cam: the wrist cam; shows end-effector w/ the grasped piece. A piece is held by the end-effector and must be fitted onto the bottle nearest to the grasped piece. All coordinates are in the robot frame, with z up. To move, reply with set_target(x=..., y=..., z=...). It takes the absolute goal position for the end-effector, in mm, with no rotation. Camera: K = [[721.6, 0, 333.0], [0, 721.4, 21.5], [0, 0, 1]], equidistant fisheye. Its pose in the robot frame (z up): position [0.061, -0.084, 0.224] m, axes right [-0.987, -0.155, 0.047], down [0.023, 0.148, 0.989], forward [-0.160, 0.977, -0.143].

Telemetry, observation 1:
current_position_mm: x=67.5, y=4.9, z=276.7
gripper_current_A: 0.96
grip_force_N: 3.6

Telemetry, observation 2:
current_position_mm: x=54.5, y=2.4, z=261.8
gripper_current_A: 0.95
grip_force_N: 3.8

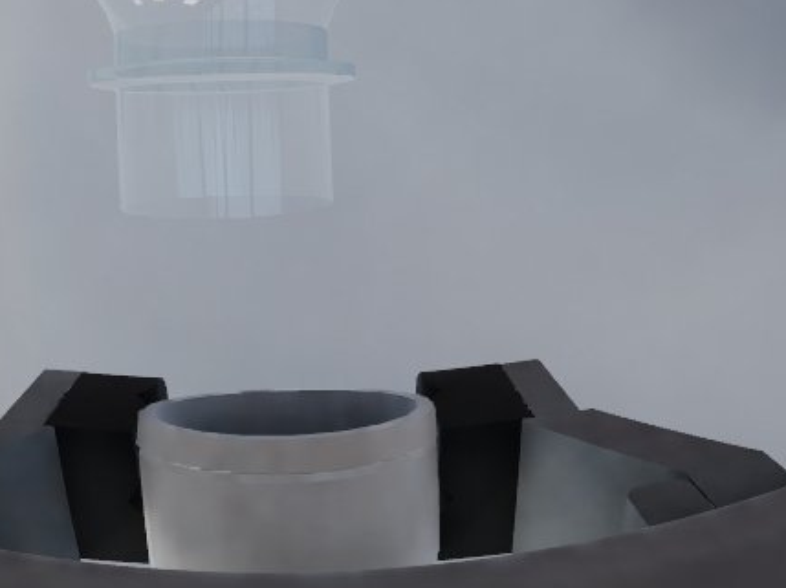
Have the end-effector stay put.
set_target(x=54.5, y=2.4, z=261.8)
